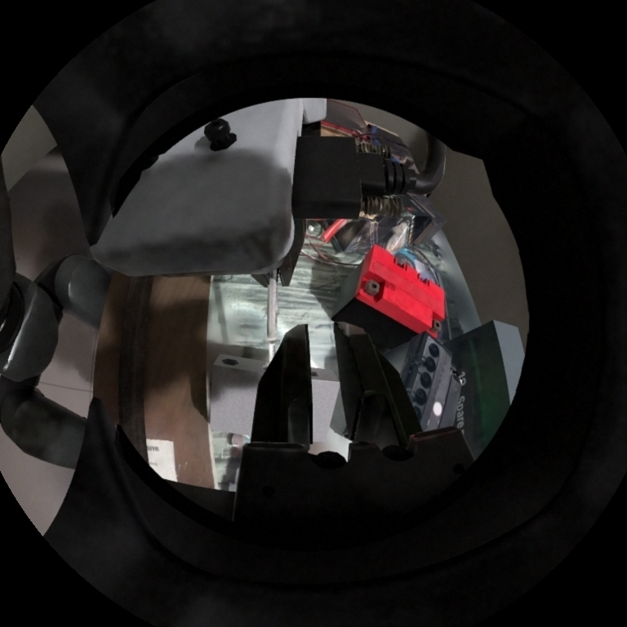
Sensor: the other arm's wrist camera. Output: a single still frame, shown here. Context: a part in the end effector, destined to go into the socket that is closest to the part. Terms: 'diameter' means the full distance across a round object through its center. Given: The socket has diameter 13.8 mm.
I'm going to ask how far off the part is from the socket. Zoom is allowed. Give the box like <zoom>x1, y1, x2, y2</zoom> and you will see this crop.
<zoom>240, 300, 340, 400</zoom>
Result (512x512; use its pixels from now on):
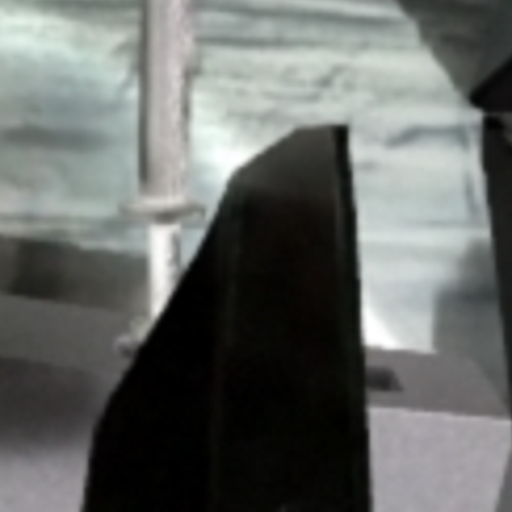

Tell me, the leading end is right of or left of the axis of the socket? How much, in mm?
0 mm

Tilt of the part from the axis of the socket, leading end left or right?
Right

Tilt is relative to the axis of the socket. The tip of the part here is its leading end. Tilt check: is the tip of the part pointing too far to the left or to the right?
right

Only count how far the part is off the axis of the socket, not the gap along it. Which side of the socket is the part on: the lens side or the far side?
the lens side

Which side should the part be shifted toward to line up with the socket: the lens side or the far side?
the far side

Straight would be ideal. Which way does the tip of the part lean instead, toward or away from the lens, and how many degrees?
Toward the lens, 3.8°

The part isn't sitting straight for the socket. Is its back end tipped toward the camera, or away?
Away
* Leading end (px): (164, 333)
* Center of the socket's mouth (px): (159, 350)
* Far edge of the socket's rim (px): (162, 334)
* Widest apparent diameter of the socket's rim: 94 px
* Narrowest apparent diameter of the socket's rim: 33 px
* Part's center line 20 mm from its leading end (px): (164, 195)
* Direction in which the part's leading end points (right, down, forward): [-0.03, 1.00, 0.07]
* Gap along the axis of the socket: 5 mm
